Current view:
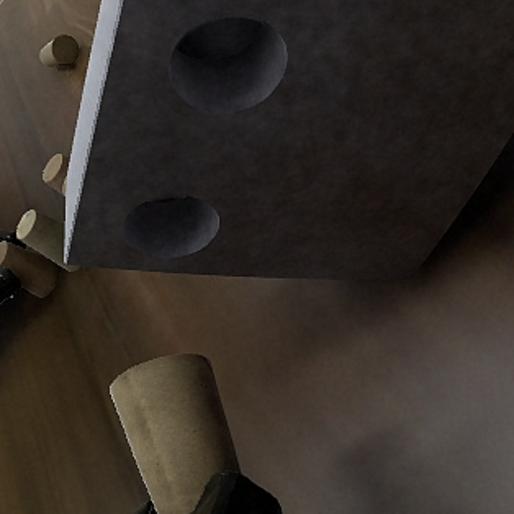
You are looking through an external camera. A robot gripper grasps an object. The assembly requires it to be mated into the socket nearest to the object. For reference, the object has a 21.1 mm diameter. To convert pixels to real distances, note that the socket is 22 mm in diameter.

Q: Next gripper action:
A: Tilt the object's rear end 10.7° to the left and 5.0° toward the viewer, pivoting on its leading end. Move the object 5.8 mm to the right and 7.2 mm toward the viewer. Then slide it straight in.
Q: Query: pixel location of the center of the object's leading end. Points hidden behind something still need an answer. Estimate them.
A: [160, 377]
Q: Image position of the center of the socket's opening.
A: [170, 228]
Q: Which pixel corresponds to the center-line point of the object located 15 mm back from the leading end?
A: [182, 443]
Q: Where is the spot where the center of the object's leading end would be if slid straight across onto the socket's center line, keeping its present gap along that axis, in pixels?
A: [187, 357]
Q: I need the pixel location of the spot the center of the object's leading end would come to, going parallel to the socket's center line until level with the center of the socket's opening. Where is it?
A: [148, 250]
